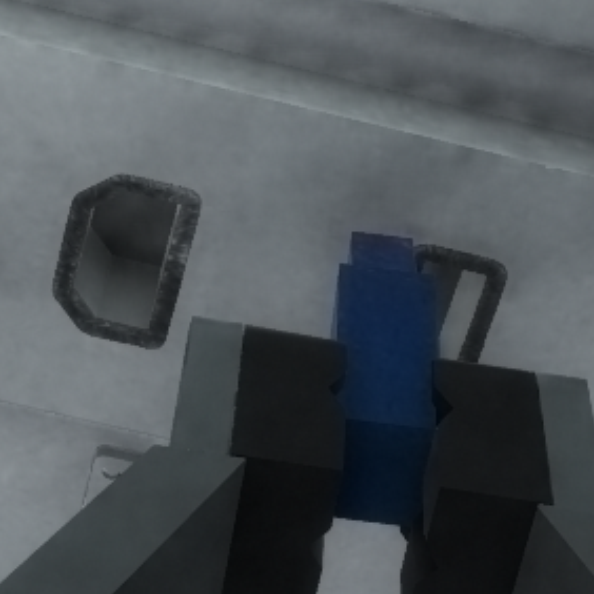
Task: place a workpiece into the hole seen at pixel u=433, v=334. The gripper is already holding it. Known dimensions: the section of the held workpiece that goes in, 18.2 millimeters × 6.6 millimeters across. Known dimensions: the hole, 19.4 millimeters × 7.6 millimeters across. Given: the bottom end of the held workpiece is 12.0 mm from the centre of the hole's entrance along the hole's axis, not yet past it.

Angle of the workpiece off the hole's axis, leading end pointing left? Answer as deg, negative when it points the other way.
+2
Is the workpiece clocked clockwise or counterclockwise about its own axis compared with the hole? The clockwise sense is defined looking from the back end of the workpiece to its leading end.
counterclockwise
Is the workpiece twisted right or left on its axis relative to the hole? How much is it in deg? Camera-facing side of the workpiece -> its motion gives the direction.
7° left
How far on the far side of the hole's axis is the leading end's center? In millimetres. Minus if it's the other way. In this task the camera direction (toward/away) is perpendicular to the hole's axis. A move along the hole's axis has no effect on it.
-13
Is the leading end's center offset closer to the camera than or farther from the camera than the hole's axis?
closer
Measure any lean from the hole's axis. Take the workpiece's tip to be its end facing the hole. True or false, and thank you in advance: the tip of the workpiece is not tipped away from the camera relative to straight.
False
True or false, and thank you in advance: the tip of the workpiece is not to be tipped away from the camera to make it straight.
True
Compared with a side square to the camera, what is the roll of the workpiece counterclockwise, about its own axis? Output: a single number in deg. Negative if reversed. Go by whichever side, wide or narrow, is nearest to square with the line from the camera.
-10
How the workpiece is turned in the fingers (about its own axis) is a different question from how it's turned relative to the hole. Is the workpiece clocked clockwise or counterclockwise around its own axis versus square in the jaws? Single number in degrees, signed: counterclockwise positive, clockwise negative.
+2
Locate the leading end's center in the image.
[371, 312]
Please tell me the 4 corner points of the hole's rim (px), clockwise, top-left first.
[423, 261], [488, 275], [443, 404], [381, 390]
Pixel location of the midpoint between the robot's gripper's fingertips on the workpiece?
[374, 390]
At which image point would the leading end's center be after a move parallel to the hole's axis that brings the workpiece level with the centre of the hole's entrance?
[372, 239]
